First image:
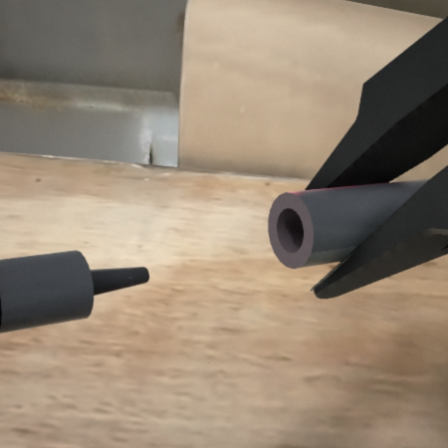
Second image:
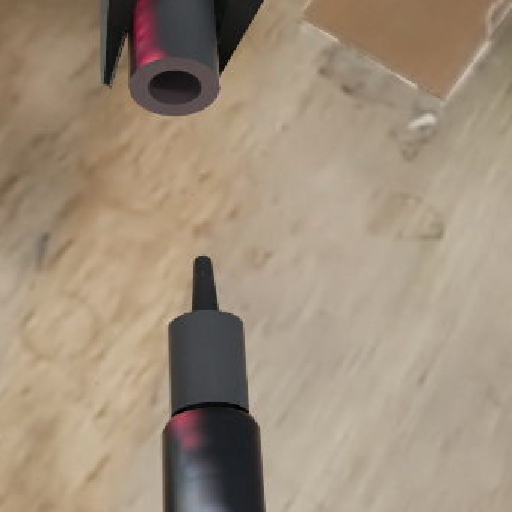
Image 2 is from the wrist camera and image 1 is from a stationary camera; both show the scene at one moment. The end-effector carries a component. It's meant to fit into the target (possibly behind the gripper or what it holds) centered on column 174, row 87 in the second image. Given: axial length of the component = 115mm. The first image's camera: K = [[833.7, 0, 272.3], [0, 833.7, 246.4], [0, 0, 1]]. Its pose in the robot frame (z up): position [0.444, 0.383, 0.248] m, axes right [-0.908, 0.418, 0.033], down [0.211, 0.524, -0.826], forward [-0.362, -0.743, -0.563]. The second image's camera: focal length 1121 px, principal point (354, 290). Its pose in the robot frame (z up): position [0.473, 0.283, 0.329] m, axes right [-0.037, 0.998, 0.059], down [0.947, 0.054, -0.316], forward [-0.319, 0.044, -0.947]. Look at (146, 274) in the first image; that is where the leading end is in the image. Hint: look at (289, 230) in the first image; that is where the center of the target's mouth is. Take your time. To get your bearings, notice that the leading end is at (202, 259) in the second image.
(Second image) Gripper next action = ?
Shift the component 3 mm to the left and 3 mm toward the viewer. Then slide it straight in.
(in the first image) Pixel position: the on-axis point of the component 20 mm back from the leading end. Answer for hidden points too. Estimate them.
(35, 291)
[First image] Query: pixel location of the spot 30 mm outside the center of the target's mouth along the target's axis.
(155, 247)
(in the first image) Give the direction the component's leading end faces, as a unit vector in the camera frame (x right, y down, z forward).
[0.82, -0.12, 0.56]
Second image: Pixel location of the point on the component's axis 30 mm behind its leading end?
(210, 434)
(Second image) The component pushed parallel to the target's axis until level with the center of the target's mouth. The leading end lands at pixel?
(193, 100)
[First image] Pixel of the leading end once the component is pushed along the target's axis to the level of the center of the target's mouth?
(294, 253)
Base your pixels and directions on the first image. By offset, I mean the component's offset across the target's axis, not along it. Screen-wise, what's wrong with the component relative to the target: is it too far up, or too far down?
It's too far down on the screen.
